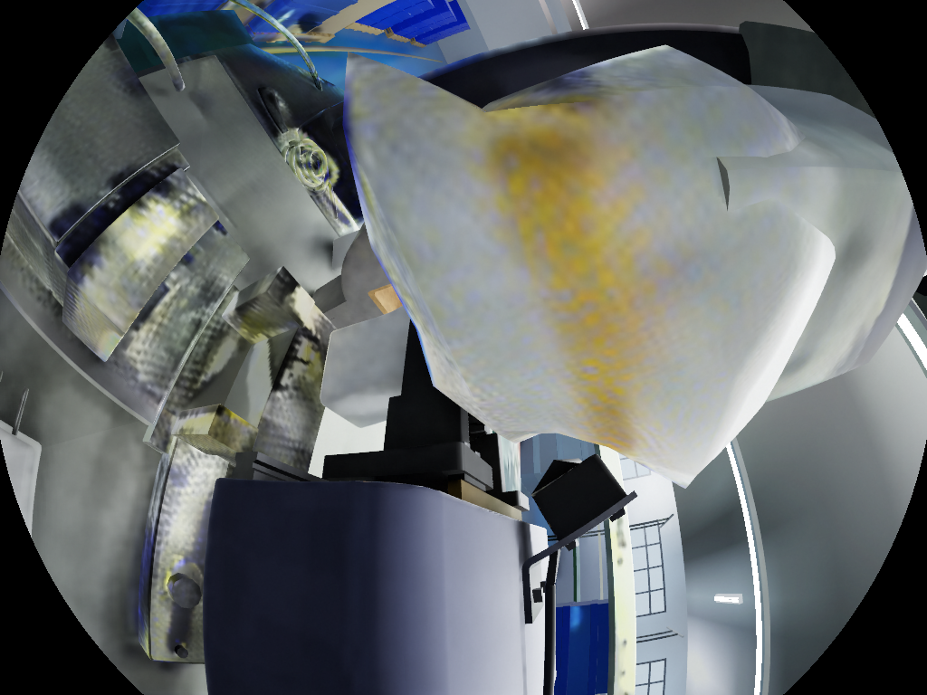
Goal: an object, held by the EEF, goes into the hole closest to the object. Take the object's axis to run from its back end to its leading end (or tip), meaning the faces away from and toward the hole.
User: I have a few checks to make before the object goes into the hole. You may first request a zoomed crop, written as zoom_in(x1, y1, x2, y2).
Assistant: zoom_in(320, 160, 620, 460)
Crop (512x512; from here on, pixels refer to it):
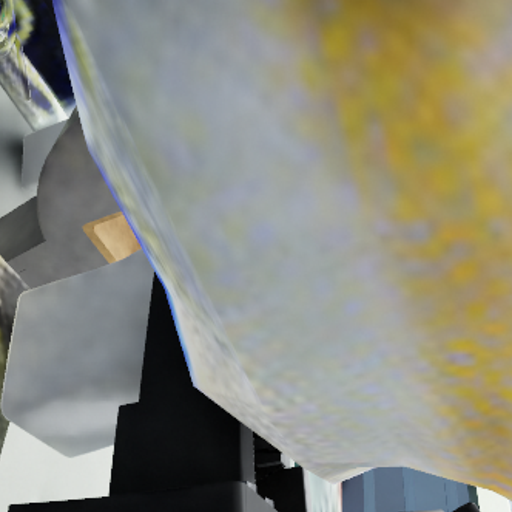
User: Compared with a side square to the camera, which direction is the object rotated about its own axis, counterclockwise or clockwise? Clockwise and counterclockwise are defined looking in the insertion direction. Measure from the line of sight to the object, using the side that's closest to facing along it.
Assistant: Counterclockwise
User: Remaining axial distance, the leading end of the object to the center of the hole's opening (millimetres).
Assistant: 30.6 mm
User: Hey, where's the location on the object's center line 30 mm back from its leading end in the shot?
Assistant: [136, 378]
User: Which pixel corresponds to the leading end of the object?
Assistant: [138, 288]
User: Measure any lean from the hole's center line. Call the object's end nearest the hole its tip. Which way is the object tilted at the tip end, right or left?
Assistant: Left
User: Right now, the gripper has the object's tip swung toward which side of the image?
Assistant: Left
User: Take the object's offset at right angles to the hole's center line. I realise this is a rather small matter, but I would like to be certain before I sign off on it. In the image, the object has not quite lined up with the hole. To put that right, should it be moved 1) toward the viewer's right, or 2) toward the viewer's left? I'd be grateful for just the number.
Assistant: 1
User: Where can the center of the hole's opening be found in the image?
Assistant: [196, 235]
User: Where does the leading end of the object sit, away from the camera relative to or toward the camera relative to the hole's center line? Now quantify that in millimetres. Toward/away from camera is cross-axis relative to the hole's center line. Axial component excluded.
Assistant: Toward, 4.0 mm
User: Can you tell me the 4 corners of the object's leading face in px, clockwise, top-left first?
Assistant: [19, 289], [219, 214], [258, 287], [77, 345]
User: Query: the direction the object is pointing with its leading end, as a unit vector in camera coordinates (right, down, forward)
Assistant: [-0.10, -0.79, 0.60]
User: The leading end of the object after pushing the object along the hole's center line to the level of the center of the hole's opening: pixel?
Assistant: [155, 218]
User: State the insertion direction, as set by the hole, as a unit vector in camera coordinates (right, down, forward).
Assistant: [0.05, -0.78, 0.63]
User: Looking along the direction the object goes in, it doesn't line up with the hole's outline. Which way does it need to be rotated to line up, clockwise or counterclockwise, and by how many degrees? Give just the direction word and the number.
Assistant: counterclockwise 2.6
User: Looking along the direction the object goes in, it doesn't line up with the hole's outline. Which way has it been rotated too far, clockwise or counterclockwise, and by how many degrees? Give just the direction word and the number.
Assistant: clockwise 2.6
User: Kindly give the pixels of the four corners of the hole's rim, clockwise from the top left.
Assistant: [90, 226], [268, 168], [304, 247], [139, 289]
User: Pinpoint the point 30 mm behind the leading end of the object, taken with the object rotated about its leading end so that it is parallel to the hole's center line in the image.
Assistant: [118, 376]
